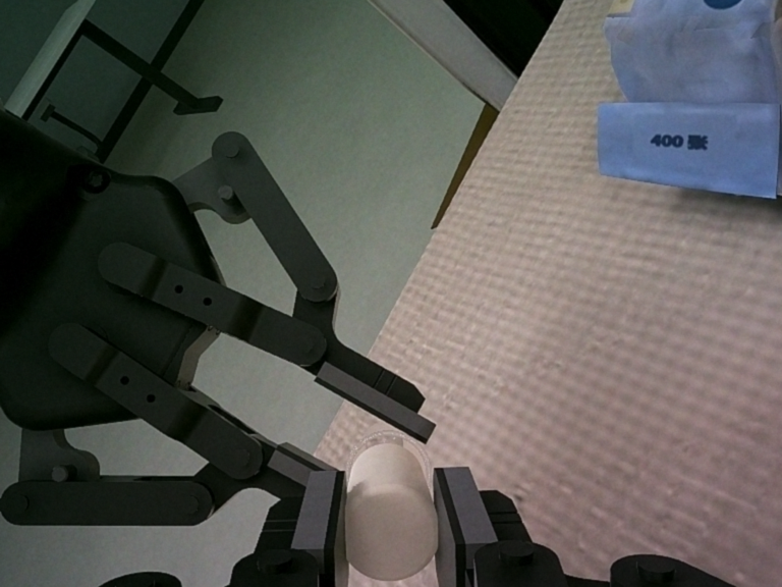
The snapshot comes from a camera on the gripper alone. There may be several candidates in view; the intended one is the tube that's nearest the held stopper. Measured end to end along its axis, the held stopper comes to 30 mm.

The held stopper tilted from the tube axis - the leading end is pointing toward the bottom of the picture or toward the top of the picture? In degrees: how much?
Up, 17 degrees

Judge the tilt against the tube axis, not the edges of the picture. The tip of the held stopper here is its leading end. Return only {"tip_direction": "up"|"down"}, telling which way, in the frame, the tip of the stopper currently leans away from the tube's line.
{"tip_direction": "up"}

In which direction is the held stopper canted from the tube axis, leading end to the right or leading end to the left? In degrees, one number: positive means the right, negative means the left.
-1

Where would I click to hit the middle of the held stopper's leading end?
[386, 477]

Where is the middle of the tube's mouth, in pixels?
[388, 474]

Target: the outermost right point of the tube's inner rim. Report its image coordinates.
[426, 474]

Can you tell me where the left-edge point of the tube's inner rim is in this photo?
[349, 474]

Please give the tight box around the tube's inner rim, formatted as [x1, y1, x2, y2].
[350, 436, 426, 514]

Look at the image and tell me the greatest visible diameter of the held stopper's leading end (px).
73 px

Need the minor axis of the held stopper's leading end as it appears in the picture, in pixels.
69 px

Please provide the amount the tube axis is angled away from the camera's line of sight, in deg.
4 degrees

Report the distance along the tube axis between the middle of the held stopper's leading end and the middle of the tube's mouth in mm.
Hard to tell from nearly end-on: probably 0 to 10 mm. A look from the side would settle it.

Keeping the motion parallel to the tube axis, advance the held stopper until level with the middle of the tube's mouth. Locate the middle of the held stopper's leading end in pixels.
[386, 475]

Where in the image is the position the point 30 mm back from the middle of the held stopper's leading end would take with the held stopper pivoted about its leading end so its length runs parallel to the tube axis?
[387, 489]

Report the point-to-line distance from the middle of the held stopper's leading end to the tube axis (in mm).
0 mm
